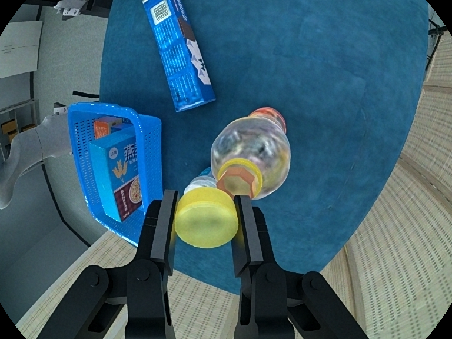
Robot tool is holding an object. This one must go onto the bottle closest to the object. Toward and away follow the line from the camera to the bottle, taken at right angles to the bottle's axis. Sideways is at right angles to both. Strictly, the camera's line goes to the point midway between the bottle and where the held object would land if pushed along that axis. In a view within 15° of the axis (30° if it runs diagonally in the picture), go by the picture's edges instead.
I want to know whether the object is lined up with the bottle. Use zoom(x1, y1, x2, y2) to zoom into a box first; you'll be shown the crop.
zoom(150, 140, 280, 270)
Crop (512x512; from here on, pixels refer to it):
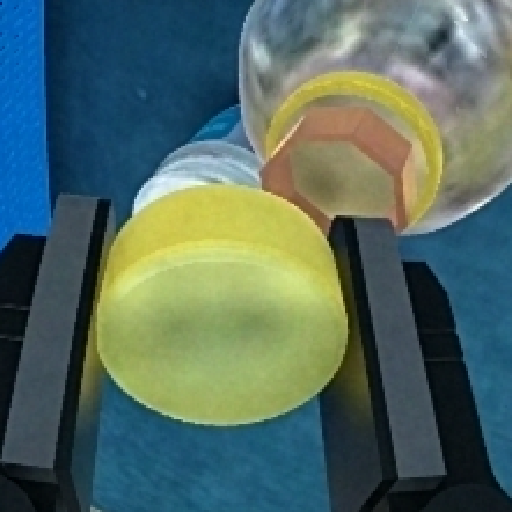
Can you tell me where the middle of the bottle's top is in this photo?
(332, 199)
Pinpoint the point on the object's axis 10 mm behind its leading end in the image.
(221, 328)
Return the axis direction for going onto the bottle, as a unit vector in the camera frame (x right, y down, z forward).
[0.30, -0.41, 0.86]
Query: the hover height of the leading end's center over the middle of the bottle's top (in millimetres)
23.4 mm
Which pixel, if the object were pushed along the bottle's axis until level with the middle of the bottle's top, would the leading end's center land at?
(279, 187)
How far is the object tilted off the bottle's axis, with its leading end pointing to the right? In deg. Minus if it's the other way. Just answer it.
-20
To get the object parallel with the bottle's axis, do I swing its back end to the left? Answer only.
yes
